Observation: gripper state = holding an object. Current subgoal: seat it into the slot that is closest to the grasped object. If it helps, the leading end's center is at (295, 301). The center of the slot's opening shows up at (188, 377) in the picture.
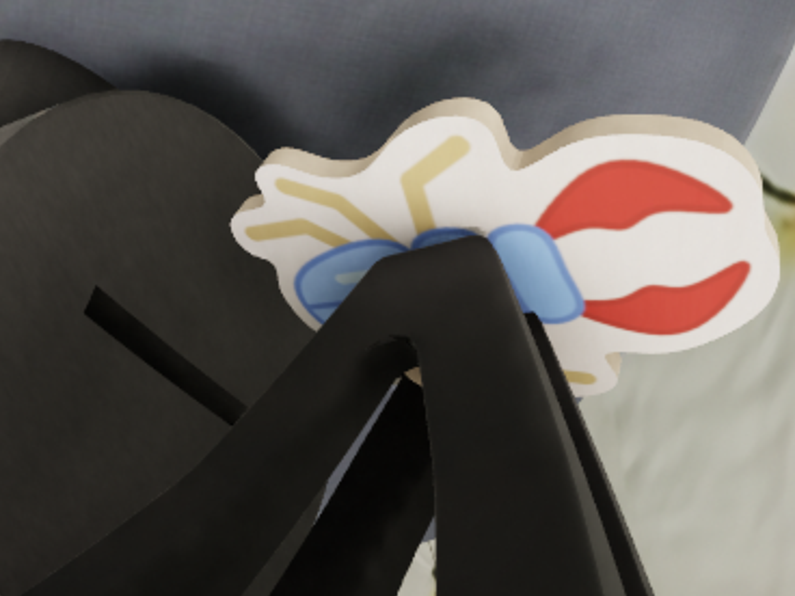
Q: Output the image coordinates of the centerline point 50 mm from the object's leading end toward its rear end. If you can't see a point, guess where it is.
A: (627, 248)
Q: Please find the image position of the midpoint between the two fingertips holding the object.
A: (461, 287)
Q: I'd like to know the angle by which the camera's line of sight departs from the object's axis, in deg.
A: 47°
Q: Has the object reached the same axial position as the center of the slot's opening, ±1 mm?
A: No
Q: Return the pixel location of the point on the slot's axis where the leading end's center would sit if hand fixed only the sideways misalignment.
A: (311, 375)
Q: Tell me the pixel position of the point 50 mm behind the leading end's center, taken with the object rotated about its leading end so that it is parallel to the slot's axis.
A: (641, 247)
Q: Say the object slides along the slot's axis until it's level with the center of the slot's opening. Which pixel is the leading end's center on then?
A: (172, 312)
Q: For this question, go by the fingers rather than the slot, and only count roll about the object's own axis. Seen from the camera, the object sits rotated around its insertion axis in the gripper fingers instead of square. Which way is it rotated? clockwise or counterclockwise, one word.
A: clockwise
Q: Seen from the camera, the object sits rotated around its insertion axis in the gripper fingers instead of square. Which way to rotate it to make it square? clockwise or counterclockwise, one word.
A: counterclockwise
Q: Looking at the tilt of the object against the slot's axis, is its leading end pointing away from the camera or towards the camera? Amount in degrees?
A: Away, 9°
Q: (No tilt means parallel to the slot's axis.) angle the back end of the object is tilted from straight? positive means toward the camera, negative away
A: +9°
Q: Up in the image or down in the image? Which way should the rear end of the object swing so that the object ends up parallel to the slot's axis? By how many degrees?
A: 0°
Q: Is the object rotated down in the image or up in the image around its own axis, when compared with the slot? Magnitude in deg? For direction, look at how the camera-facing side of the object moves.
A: Up, 13°
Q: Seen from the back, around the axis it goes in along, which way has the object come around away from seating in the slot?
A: Clockwise
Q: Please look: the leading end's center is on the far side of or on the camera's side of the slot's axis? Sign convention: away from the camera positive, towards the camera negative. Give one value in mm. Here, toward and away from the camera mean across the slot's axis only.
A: -2.9
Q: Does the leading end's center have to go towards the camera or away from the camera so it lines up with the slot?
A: Away
